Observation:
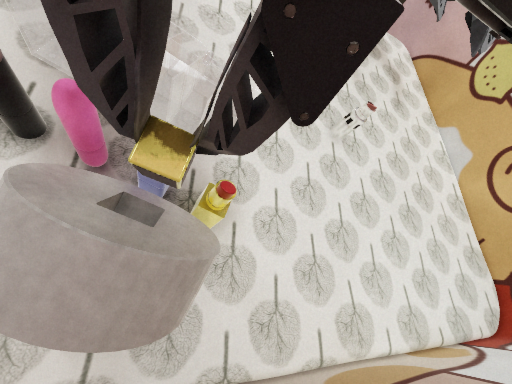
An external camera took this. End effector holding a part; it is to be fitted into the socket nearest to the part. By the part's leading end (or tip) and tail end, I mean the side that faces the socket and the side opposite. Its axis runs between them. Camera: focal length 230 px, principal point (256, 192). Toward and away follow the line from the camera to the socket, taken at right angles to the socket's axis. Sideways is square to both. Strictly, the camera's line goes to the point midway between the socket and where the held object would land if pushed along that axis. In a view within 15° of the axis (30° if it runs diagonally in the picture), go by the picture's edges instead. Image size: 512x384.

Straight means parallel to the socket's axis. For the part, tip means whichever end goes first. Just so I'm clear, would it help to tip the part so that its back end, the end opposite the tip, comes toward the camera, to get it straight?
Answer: Yes

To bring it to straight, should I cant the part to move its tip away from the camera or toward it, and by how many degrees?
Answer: Tip away from the camera, 13°

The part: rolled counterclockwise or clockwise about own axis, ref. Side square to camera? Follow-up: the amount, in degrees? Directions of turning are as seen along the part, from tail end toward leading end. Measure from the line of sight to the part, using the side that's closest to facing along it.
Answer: clockwise, 7°

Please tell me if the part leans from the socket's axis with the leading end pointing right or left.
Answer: right

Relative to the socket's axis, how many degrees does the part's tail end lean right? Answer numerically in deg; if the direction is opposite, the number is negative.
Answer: -2

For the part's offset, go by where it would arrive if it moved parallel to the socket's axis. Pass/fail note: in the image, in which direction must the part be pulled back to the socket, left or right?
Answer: Left

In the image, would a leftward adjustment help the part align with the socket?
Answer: Yes

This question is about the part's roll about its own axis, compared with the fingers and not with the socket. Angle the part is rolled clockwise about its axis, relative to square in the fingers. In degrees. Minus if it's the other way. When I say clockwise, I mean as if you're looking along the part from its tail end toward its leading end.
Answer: -1

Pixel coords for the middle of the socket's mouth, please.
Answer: (136, 207)

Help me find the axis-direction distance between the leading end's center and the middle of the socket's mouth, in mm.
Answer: 16 mm

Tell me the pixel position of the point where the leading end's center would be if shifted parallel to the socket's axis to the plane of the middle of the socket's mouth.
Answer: (141, 209)
